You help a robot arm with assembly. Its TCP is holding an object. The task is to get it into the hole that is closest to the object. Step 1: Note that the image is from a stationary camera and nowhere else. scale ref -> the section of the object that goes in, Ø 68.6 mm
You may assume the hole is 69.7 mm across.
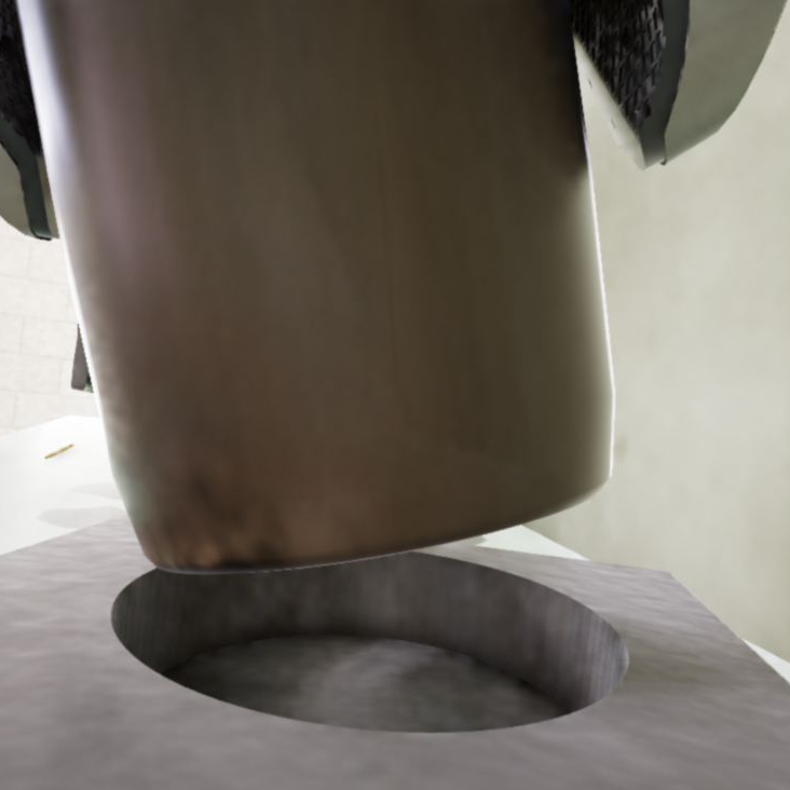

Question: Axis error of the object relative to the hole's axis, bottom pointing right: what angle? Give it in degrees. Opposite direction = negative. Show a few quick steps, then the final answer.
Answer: Bottom at (386, 515)
50 mm back along its center line: (331, 172)
If it were straight, that would be at (428, 166)
The difference has a component of 96.5 px left
At about 7.05 px/mm, that's 96.5 / 7.05 = 13.7 mm
Its upper end leans asin(13.7 / 50) = 16° that way, so its bottom points right
Final answer: +16
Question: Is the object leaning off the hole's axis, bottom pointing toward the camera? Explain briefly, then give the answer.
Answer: If it were straight, the object would be seen about 79° from end-on
It's seen about 82° from end-on
Its upper end leans 82 - 79 = 3° away from the camera, so its bottom points toward the camera
Final answer: yes
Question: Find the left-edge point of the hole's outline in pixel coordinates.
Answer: (133, 580)
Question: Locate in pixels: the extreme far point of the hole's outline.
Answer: (385, 548)
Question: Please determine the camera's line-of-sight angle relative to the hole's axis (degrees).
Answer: 72°
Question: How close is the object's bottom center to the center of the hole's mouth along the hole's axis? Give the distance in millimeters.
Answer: 13.1 mm
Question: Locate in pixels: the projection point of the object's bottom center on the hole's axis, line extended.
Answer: (389, 516)
